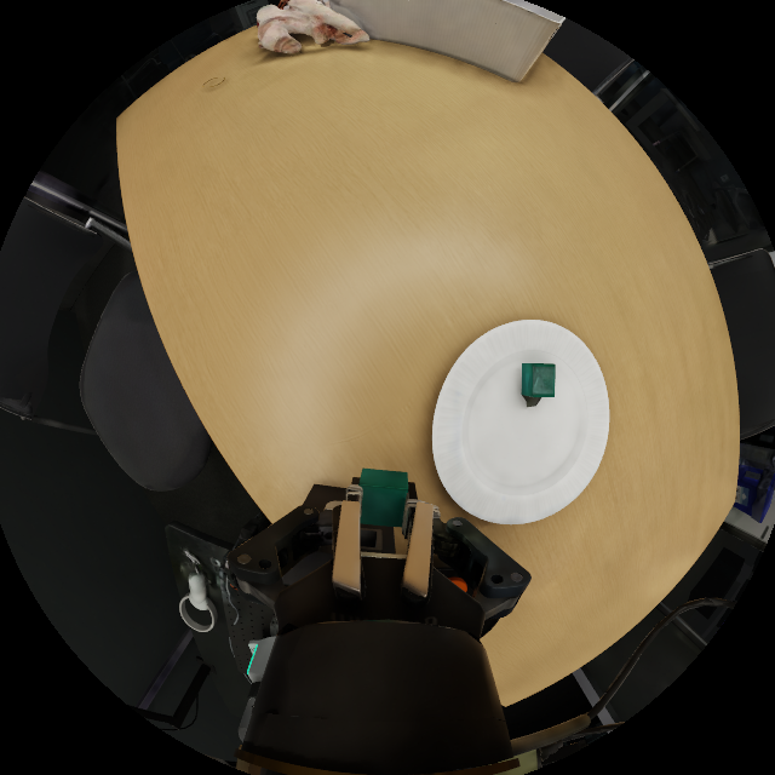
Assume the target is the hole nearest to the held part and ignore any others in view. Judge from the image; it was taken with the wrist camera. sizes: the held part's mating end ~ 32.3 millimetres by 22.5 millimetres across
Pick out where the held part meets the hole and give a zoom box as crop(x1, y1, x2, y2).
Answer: crop(310, 440, 480, 610)
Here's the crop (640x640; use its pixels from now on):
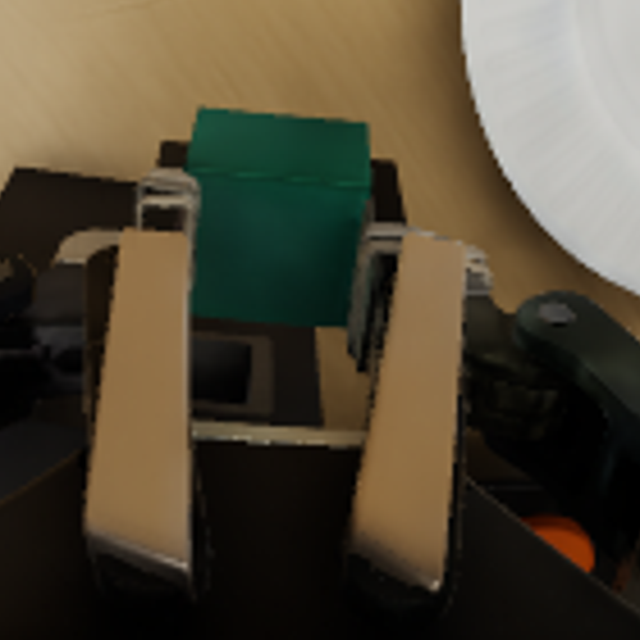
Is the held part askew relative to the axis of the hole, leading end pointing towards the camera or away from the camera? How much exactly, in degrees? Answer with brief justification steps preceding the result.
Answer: If it were straight, the held part would be seen about 60° from end-on
It's seen about 50° from end-on
Its back end leans 60 - 50 = 10° towards the camera, so its leading end points away from the camera
Answer: 10° away
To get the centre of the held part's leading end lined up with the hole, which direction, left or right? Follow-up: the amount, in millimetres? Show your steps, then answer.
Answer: Leading end at (265, 287), hole at (171, 365)
Gap along the axis ≈ 24.0 mm
Pushed straight in, it lands at (253, 383)
Its miss has a component of 83.3 px right
Scale that way ≈ 4.94 px/mm
Offset = 83.3 / 4.94 = 16.9 mm
Answer: 16.9 mm left
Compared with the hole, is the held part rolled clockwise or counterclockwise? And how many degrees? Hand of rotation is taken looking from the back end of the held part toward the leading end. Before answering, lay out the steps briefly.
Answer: Across its leading end, its midline runs from (182, 278) to (348, 294)
Matched to the hole, that would run from (182, 280) to (348, 291)
So it's rolled about 2° clockwise
Answer: 2° clockwise
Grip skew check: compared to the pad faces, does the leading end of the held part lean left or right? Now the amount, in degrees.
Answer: 1° right
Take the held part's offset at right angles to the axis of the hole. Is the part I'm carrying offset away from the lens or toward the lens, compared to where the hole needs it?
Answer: It's offset toward the lens.
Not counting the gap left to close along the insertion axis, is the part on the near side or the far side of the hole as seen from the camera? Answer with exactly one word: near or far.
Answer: near
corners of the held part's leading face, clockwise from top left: (189, 244), (348, 259), (349, 331), (175, 314)
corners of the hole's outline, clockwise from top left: (99, 326), (252, 343), (251, 405), (83, 386)
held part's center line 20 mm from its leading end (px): (273, 206)
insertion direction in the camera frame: [-0.11, 0.99, 0.07]
